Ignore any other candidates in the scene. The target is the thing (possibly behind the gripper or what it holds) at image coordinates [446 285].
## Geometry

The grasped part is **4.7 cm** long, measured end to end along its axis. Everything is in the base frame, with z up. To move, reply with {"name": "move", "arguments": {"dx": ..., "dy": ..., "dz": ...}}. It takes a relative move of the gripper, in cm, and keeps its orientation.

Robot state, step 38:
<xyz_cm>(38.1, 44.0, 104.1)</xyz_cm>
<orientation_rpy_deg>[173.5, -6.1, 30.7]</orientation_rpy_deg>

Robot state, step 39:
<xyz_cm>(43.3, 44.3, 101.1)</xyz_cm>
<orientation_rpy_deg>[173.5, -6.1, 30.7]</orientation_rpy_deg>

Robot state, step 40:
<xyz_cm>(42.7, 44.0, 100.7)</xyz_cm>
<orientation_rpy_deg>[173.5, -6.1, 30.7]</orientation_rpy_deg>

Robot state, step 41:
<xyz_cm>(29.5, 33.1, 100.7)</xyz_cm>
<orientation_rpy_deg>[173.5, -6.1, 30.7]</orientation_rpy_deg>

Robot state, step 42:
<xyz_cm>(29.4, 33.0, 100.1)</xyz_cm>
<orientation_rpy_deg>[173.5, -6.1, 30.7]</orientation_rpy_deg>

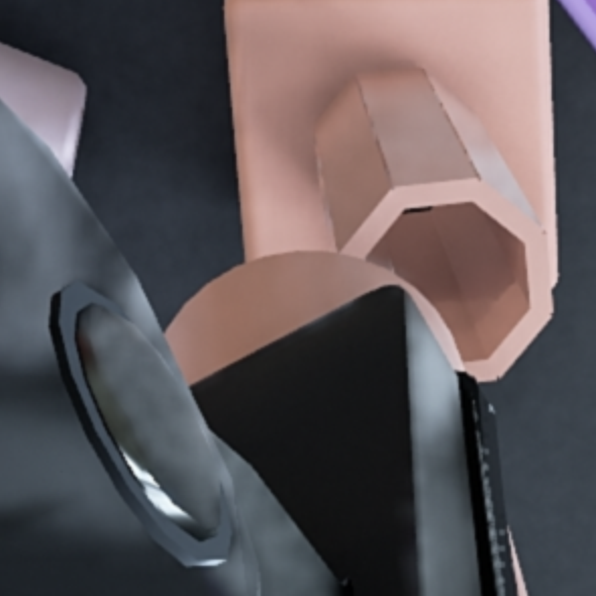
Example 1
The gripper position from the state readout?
(29.4, 33.0, 100.1)
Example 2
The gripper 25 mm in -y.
{"name": "move", "arguments": {"dx": 0.0, "dy": -2.5, "dz": 0.0}}
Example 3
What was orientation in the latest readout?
[173.5, -6.1, 30.7]
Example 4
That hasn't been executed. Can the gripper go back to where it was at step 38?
{"name": "move", "arguments": {"dx": 8.7, "dy": 11.0, "dz": 4.0}}
